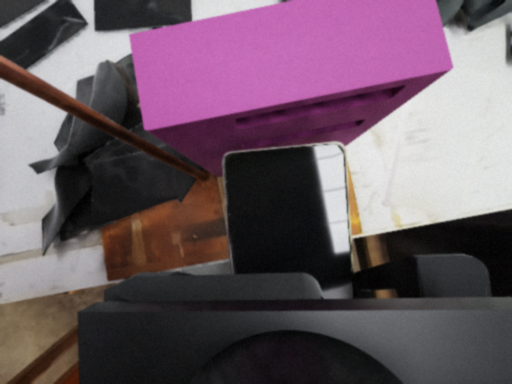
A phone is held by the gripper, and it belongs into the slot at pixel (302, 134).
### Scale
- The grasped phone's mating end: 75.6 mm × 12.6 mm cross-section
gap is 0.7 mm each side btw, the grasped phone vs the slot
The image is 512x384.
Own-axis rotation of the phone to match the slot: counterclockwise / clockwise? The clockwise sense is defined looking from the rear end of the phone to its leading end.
clockwise
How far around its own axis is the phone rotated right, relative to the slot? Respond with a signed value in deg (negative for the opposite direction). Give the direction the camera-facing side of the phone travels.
-6.9
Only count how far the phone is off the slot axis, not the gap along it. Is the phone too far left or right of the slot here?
left
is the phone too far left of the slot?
yes
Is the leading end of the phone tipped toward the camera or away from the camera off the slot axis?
toward
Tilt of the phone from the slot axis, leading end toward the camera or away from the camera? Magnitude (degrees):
toward, 4.6°
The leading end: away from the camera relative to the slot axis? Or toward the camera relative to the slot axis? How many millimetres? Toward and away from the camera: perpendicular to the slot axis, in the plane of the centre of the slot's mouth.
Can't tell exactly from this view: somewhere between 6 mm toward and 4 mm away. A closer look or another angle would help.
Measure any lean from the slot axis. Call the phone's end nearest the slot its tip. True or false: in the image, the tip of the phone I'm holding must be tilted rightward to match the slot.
False
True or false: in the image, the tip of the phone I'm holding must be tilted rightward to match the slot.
False
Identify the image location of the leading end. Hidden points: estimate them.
(280, 147)
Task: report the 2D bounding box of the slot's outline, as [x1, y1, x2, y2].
[241, 118, 367, 149]
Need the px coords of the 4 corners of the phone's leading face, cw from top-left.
(223, 151), (341, 139), (336, 142), (228, 153)
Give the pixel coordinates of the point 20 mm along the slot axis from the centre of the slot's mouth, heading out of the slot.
(308, 165)
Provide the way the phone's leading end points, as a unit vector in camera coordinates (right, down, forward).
[-0.08, -1.00, -0.03]
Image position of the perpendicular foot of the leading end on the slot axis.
(303, 143)
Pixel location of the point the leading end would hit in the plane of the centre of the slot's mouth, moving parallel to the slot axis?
(278, 138)
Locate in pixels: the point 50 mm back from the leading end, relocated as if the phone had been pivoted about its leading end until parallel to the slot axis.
(296, 226)
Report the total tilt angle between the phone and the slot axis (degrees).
8.7°
